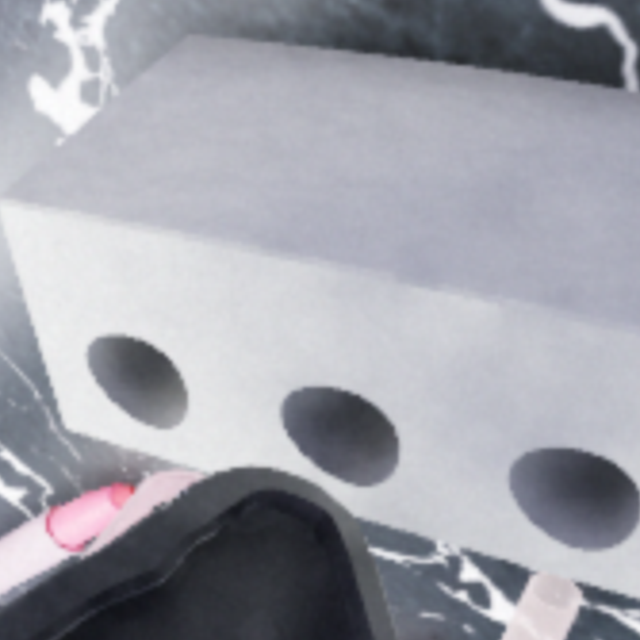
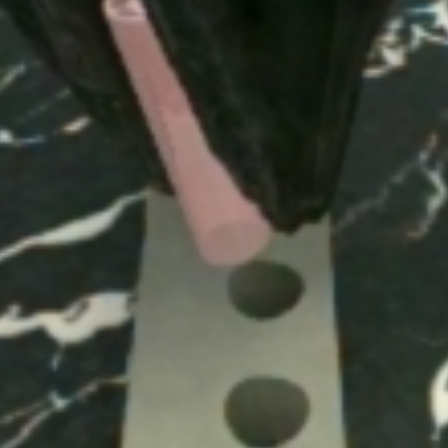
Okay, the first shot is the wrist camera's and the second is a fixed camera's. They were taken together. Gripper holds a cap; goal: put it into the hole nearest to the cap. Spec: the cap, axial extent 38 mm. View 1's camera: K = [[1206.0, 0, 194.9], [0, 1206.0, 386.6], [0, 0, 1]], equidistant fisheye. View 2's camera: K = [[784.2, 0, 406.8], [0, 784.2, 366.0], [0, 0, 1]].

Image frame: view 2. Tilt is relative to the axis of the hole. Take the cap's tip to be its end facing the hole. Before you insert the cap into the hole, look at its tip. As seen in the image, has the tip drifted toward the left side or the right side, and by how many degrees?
The right side, 10.5 degrees
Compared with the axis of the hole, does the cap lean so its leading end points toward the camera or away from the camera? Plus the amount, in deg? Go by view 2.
toward, 9.0 degrees
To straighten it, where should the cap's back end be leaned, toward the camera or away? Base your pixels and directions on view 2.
It should be leaned toward the camera.
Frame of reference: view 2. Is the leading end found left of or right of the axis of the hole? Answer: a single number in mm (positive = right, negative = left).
-4.6
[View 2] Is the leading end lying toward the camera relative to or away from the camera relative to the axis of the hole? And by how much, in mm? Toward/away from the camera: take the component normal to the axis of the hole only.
toward, 6.1 mm
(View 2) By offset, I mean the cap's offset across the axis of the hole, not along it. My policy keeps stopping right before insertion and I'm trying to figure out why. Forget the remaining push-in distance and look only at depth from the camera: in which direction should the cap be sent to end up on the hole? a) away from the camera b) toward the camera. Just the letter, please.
a
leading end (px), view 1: [191, 517]
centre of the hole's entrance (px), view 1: [341, 436]
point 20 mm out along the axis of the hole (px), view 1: [252, 568]
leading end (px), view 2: [234, 241]
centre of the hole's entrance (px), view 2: [265, 288]
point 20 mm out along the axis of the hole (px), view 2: [261, 210]
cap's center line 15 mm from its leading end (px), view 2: [207, 160]
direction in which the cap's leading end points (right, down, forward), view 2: [0.09, 0.66, 0.75]
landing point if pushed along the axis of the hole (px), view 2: [241, 316]
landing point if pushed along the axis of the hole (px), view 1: [284, 392]
